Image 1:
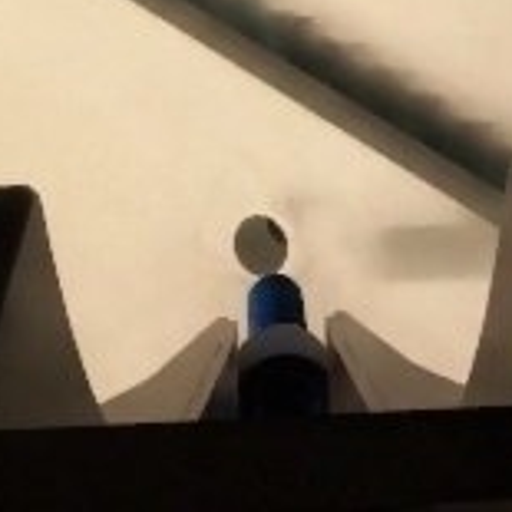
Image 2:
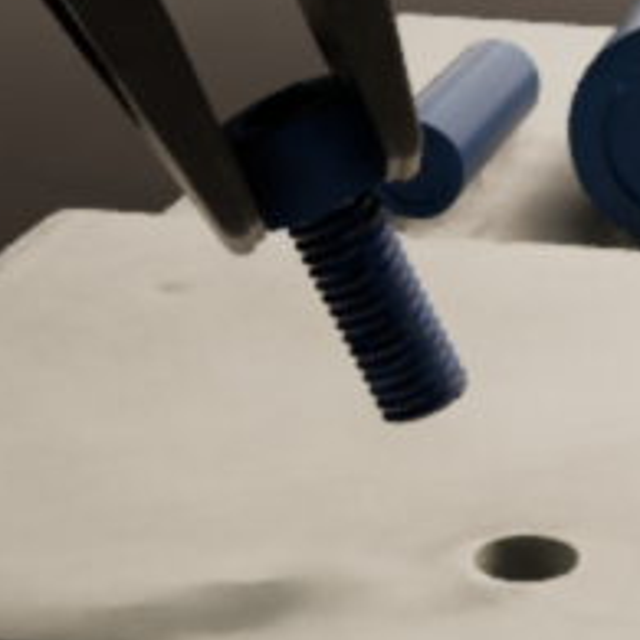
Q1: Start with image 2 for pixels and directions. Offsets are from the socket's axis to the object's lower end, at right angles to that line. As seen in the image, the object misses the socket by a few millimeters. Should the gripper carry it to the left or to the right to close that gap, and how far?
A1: To the right, 8.2 mm

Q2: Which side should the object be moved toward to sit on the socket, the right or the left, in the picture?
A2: right

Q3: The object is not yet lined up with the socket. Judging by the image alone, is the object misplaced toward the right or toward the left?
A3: Toward the left

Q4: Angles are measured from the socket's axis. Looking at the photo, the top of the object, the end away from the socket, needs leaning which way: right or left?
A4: right
